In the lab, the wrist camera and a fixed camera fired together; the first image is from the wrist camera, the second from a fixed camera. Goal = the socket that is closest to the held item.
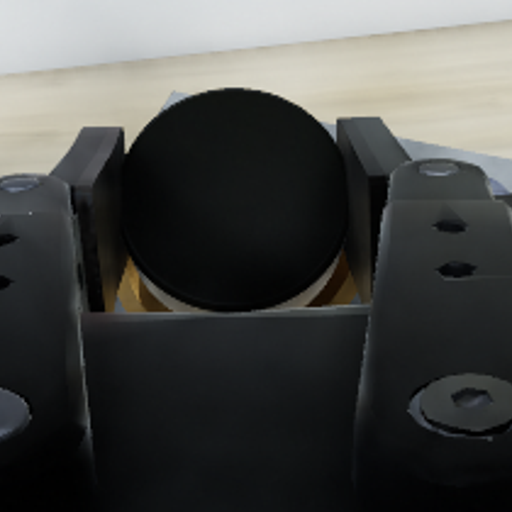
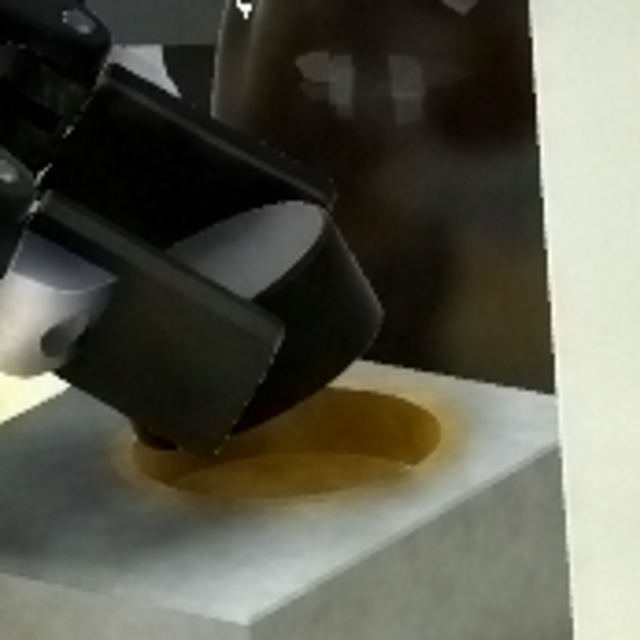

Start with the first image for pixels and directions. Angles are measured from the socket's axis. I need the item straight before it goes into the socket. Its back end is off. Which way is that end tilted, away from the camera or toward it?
Toward the camera.
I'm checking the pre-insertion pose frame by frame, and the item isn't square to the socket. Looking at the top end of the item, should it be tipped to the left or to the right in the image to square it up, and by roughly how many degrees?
To the left, about 3°
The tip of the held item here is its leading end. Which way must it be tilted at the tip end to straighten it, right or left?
right
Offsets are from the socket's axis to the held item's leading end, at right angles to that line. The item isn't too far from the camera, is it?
No, it isn't.
